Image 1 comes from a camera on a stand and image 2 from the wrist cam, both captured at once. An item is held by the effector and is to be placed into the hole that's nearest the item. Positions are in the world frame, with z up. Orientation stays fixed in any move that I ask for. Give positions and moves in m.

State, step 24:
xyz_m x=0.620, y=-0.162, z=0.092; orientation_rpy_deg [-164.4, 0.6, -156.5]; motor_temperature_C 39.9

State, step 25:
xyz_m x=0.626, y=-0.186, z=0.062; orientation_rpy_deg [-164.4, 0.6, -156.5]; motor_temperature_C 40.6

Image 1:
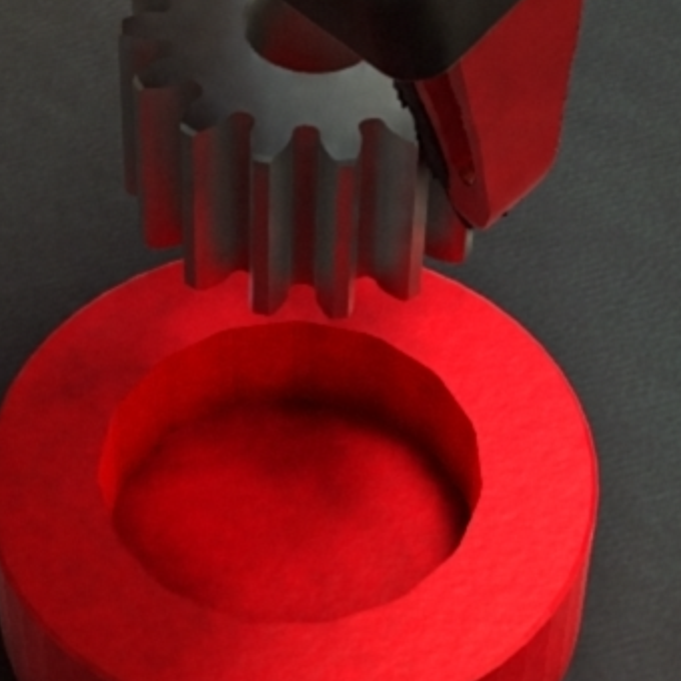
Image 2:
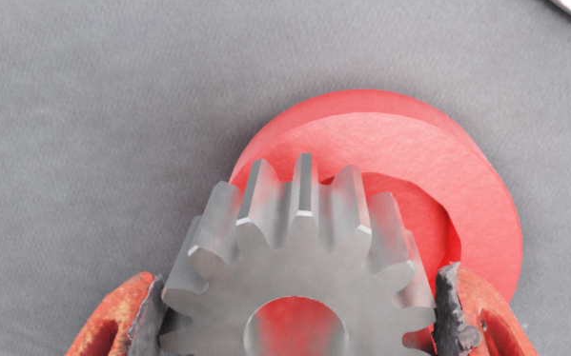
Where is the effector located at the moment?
x=0.626, y=-0.186, z=0.062
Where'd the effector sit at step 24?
x=0.620, y=-0.162, z=0.092
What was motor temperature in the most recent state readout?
40.6 C
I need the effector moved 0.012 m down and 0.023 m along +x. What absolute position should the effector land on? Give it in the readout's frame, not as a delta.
x=0.649, y=-0.186, z=0.050
